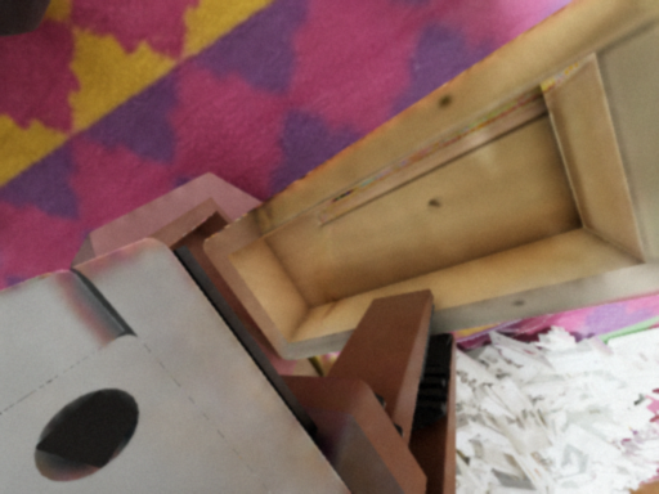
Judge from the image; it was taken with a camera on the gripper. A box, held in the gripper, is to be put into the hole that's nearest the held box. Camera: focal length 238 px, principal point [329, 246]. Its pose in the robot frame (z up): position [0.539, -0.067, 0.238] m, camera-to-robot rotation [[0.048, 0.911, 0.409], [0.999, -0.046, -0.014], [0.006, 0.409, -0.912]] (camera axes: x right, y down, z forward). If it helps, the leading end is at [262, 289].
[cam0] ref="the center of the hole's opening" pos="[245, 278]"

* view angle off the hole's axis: 35.9°
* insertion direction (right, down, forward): [-0.77, 0.32, 0.55]
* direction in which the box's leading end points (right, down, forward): [-0.81, 0.35, 0.47]
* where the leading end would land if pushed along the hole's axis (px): [250, 293]
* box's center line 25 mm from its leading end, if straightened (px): [289, 279]
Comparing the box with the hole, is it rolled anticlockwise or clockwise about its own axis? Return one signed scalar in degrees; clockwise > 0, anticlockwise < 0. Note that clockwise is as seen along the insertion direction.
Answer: 10.3
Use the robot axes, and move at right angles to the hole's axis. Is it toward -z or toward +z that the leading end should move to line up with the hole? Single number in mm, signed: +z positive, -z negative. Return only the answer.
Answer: -4.4
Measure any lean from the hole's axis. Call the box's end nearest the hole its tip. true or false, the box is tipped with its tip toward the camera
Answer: true
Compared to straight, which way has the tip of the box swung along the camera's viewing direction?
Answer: Toward the camera
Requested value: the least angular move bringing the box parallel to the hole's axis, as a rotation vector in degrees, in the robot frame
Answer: [5, 2, 1]
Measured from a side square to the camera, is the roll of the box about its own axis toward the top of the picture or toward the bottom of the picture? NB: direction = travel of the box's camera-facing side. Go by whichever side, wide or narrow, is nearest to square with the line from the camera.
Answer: down
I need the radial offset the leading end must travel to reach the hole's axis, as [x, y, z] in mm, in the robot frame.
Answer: [-8.4, -3.0, -4.4]
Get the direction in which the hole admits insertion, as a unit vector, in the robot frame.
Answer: [0.48, -0.79, -0.38]
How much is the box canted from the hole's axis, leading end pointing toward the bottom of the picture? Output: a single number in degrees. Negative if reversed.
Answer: 0.9
